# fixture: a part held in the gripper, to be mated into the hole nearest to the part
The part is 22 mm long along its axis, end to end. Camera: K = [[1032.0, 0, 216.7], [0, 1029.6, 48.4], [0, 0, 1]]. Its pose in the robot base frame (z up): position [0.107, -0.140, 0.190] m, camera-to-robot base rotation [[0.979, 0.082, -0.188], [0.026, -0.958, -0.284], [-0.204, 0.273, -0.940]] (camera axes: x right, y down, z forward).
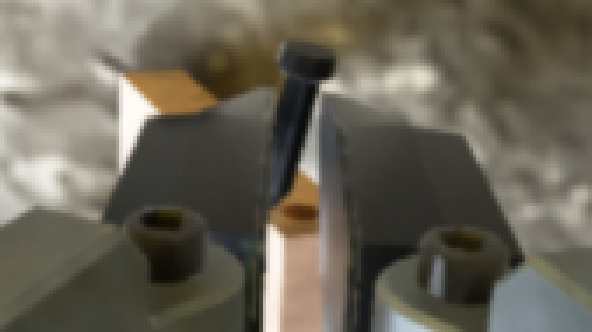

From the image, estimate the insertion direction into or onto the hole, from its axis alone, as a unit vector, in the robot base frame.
[0.00, -1.00, 0.00]
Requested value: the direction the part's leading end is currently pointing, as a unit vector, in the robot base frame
[-0.19, -0.98, 0.02]
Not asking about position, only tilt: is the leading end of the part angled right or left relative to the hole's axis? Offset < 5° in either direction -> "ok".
Left
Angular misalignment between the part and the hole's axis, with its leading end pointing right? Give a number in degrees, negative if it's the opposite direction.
-11
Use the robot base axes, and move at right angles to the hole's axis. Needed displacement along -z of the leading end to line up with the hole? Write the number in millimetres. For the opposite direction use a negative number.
10.1
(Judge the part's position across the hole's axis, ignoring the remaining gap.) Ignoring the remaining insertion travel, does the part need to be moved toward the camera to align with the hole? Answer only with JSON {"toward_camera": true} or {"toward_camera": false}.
{"toward_camera": false}
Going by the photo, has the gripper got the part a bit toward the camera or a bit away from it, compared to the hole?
A bit toward the camera, 9.7 mm.
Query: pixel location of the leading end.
[269, 208]
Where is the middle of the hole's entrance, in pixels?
[300, 212]
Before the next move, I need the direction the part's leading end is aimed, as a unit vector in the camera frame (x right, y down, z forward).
[-0.21, 0.93, 0.30]
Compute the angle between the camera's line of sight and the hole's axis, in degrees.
65°
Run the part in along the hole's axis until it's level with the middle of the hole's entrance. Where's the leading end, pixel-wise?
[267, 242]
